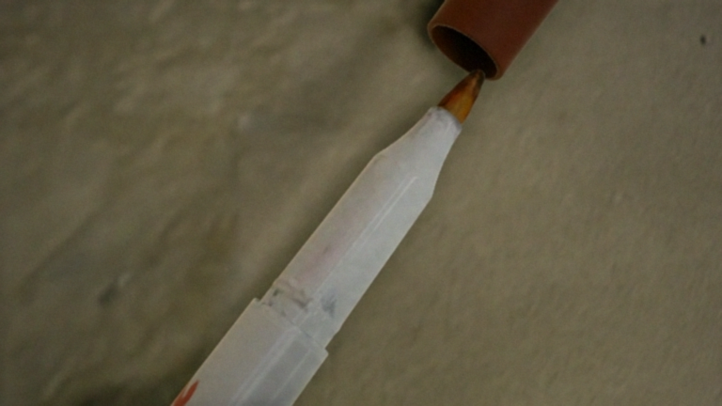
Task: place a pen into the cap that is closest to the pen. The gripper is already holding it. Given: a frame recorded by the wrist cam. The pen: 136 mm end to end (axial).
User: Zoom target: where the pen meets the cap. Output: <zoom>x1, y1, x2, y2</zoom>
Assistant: <zoom>260, 0, 620, 360</zoom>
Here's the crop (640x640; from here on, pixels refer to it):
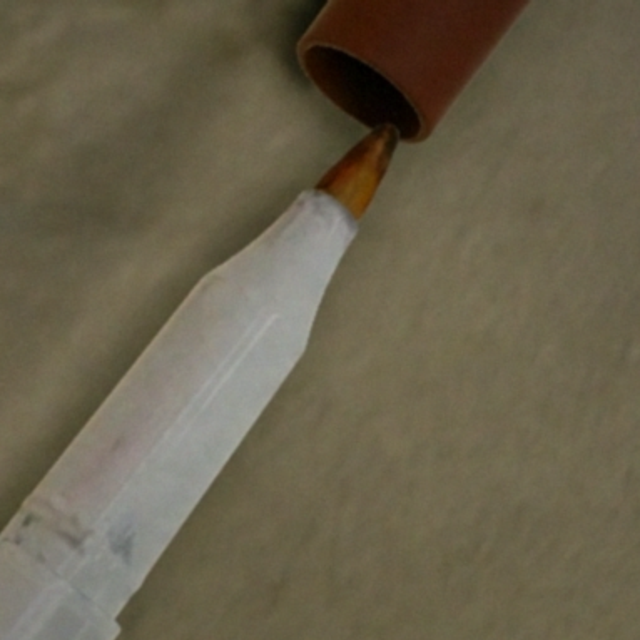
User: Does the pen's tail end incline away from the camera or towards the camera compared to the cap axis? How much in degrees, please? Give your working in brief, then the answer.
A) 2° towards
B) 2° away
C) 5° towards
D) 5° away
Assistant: If it were straight, the pen would be seen about 70° from end-on
It's seen about 65° from end-on
Its tail end leans 70 - 65 = 5° towards the camera, so its leading end points away from the camera
Answer: C
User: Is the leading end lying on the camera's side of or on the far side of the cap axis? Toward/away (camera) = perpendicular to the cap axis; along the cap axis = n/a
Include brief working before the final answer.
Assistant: Leading end at (392, 127), cap at (361, 92)
Gap along the axis ≈ 1.5 mm
Pushed straight in, it lands at (406, 109)
Its miss has a component of 12.9 px towards the camera
Scale that way ≈ 5.5 px/mm
Offset = 12.9 / 5.5 = 2.3 mm
Answer: Camera's side
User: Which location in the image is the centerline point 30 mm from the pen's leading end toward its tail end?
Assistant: (119, 493)
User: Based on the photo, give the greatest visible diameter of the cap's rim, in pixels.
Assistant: 138 px
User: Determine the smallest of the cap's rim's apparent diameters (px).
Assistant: 50 px
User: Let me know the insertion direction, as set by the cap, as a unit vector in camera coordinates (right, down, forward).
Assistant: [0.59, -0.79, 0.15]
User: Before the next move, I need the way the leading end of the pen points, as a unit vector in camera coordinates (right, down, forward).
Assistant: [0.59, -0.78, 0.23]
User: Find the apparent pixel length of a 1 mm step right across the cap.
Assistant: 14.9
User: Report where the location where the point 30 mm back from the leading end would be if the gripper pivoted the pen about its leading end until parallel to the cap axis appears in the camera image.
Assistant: (119, 498)
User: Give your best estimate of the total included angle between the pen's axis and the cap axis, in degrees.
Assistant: 5°
